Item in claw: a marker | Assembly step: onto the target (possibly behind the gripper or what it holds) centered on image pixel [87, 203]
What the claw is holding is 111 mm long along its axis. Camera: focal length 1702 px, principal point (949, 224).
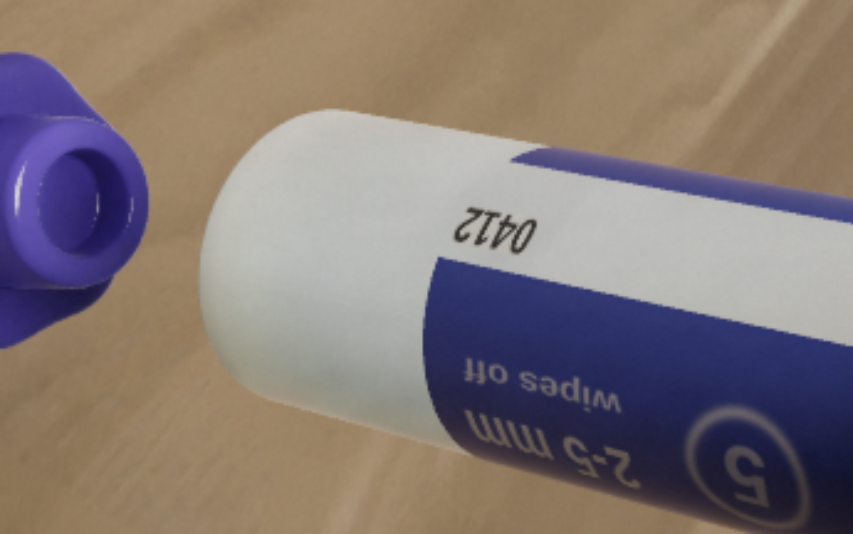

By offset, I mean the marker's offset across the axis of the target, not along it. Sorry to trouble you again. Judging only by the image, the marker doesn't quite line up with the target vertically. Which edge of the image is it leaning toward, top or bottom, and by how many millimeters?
Bottom, 2.8 mm

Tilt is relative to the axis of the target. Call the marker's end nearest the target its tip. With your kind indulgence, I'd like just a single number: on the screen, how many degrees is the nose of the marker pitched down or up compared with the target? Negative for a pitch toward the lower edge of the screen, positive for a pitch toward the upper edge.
+7.9°

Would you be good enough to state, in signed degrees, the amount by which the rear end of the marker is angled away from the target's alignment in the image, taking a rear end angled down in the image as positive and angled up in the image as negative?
+7.9°

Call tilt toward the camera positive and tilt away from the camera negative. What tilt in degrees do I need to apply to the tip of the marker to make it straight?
+3.5°

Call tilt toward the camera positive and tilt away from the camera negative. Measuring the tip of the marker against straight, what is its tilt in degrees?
-3.5°

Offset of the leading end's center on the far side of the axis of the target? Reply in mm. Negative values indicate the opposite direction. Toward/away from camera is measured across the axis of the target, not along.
-0.3

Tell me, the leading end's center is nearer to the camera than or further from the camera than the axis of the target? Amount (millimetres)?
nearer, 0.3 mm

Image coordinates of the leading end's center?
(317, 256)

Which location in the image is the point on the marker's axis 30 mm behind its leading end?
(745, 352)

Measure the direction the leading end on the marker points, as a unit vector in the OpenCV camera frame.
[-0.89, -0.16, 0.42]

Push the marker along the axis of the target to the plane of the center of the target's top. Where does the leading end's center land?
(81, 247)

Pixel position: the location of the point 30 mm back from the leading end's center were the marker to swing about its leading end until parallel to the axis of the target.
(770, 273)

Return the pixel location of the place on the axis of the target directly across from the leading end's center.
(323, 209)
